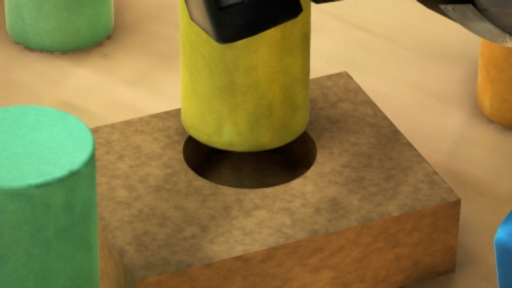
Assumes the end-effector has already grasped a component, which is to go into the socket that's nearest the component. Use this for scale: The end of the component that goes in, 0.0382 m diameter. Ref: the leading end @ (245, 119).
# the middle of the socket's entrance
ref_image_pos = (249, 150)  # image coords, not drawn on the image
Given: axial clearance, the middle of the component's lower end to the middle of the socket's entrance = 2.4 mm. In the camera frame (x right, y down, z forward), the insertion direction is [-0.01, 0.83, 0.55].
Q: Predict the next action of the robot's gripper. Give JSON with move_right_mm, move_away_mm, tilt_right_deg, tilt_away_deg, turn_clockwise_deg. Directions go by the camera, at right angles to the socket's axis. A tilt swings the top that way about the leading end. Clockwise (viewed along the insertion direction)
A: {"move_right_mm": 1.5, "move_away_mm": -13.0, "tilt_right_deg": 0, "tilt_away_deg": -2, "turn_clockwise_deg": 0}

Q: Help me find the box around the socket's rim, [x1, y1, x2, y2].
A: [182, 114, 317, 188]

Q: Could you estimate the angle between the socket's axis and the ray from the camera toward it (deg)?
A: 56°

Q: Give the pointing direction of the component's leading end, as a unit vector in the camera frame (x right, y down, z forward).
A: [-0.01, 0.85, 0.53]

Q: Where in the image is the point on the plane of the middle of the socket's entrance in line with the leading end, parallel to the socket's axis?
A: (245, 126)

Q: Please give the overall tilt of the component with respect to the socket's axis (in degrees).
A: 2°
